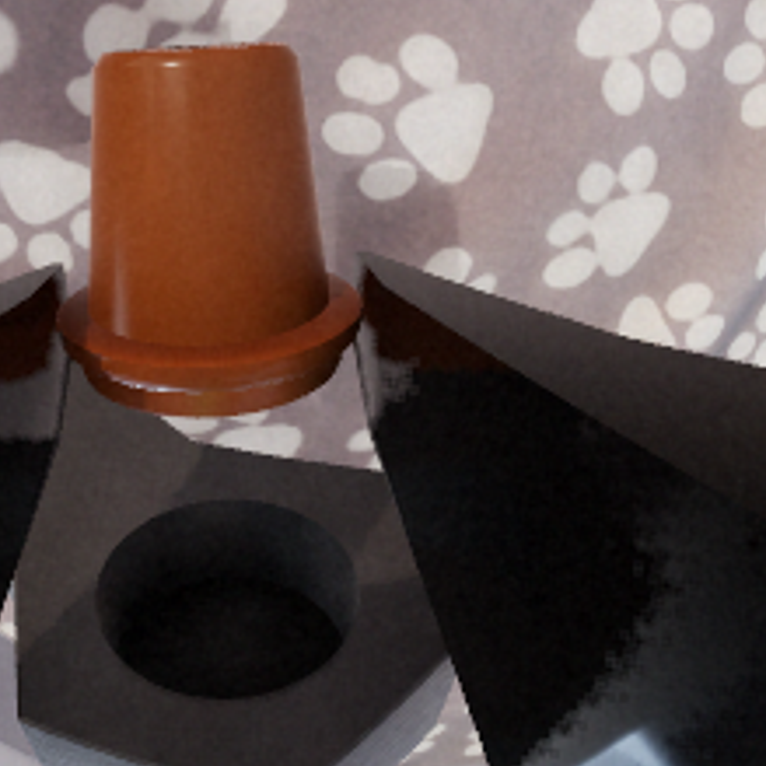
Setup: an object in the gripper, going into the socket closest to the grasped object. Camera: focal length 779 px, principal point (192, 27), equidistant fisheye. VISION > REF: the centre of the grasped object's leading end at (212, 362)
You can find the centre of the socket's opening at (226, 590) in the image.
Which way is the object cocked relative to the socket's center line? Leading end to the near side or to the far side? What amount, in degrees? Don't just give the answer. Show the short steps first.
If it were straight, the object would be seen about 52° from end-on
It's seen about 66° from end-on
Its back end leans 66 - 52 = 14° to the far side, so its leading end points to the near side
Answer: near side, 14 degrees
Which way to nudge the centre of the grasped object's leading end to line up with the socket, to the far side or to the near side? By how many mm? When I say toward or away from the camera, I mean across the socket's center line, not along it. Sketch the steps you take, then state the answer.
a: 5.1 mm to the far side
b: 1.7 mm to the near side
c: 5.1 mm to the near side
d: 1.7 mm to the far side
Leading end at (212, 362), socket at (226, 590)
Gap along the axis ≈ 34.4 mm
Pushed straight in, it lands at (222, 560)
Its miss has a component of 30.3 px to the far side
Scale that way ≈ 5.98 px/mm
Offset = 30.3 / 5.98 = 5.1 mm
Answer: c
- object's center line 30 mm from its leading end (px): (196, 72)
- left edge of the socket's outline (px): (95, 592)
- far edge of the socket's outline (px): (222, 499)
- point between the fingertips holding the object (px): (209, 283)
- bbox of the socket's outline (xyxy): [96, 499, 358, 699]
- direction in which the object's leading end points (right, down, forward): [0.05, 1.00, -0.01]
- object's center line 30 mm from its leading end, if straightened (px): (198, 86)
